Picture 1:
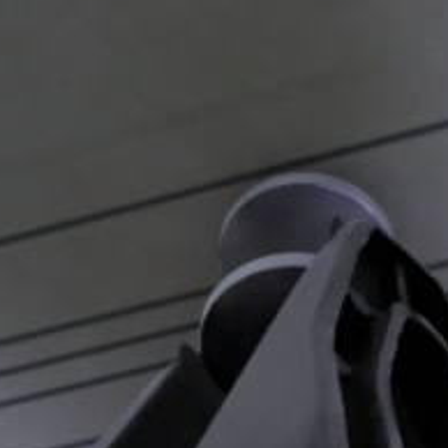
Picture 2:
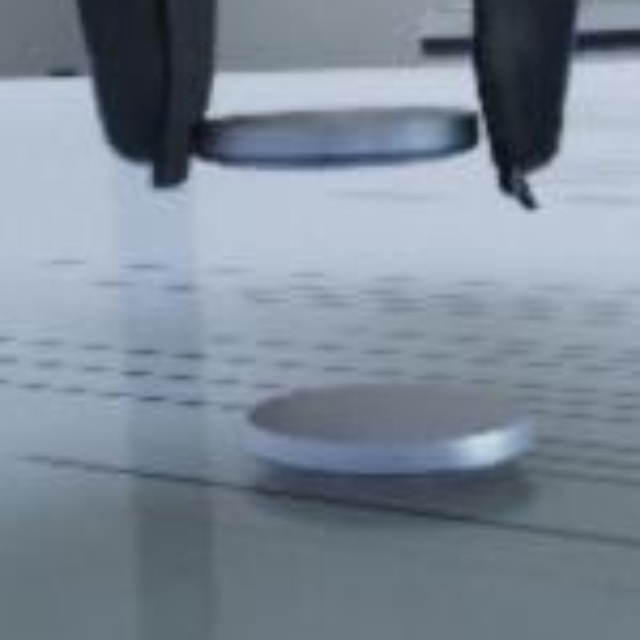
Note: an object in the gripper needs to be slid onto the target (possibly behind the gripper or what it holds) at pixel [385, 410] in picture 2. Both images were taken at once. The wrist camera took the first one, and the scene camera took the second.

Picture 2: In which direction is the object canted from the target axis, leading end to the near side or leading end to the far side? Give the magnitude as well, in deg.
Near side, 1 degree
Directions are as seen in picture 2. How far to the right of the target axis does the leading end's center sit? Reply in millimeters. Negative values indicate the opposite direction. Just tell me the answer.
-2
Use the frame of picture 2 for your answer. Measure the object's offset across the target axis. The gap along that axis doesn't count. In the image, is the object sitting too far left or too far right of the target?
Left
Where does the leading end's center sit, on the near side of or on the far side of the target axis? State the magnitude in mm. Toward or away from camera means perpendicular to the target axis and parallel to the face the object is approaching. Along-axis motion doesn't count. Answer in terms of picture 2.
Near side, 2 mm
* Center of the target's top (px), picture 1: x=306, y=259
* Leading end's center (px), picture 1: x=299, y=329
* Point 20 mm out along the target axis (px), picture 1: x=296, y=364
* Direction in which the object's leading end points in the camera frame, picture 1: [0.03, -0.59, 0.81]
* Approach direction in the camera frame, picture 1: [0.03, -0.58, 0.82]
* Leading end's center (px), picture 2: x=334, y=161
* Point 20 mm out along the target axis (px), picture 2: x=368, y=131
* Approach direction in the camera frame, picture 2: [0.07, 1.00, 0.02]
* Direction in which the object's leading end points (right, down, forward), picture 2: [0.05, 1.00, 0.01]
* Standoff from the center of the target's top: 18 mm
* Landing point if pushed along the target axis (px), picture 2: x=350, y=417
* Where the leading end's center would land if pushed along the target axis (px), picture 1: x=307, y=235
